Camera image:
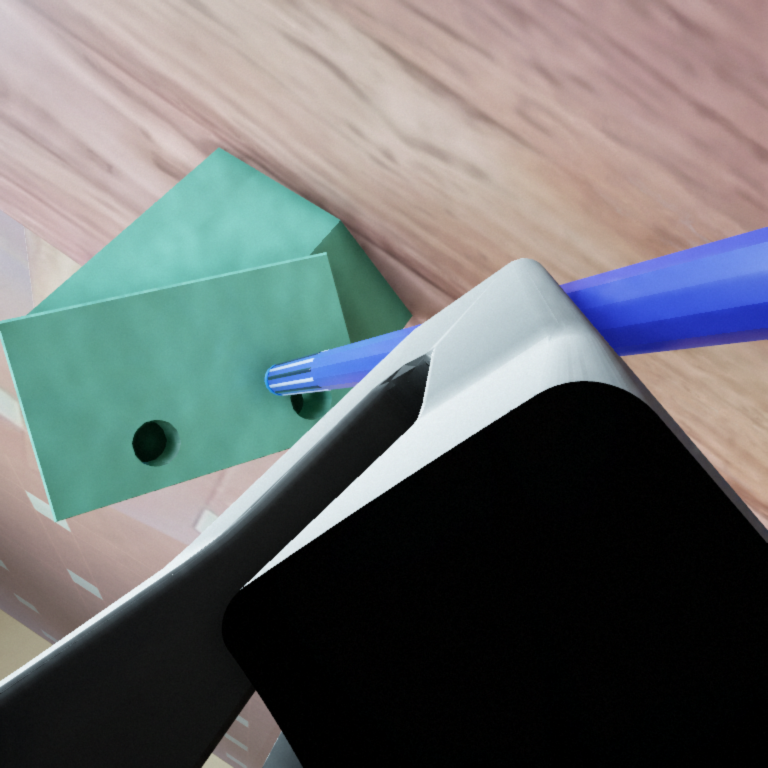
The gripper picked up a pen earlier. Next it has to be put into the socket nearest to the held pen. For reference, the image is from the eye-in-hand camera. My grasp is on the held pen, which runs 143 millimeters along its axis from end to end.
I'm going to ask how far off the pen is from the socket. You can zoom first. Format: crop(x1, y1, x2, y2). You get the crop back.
crop(180, 310, 360, 490)
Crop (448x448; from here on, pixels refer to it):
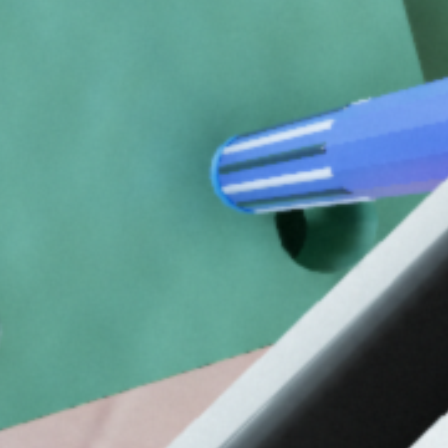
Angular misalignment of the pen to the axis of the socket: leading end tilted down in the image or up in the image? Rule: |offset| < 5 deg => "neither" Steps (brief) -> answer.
Leading end at (246, 174)
30 mm back along its center line: (343, 154)
If it were straight, that would be at (362, 151)
The difference has a component of 1.0 px down in the image
At about 14.23 px/mm, that's 1.0 / 14.23 = 0.1 mm
Its rear end leans asin(0.1 / 30) = 0° that way
Final answer: neither
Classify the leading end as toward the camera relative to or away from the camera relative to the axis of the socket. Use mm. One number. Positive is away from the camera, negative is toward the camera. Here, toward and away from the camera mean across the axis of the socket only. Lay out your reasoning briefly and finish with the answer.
Leading end at (246, 174), socket at (326, 219)
Gap along the axis ≈ 2.6 mm
Pushed straight in, it lands at (238, 175)
Its miss has a component of 81.5 px toward the camera
Scale that way ≈ 11.11 px/mm
Offset = 81.5 / 11.11 = 7.3 mm
Final answer: -7.3
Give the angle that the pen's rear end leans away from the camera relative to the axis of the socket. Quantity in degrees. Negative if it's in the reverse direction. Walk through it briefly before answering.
If it were straight, the pen would be seen about 16° from end-on
It's seen about 13° from end-on
Its rear end leans 16 - 13 = 3° toward the camera, so its leading end points away from the camera
Final answer: -3
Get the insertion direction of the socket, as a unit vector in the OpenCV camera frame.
[-0.40, 0.05, 0.92]
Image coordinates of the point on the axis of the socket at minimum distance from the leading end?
(336, 218)
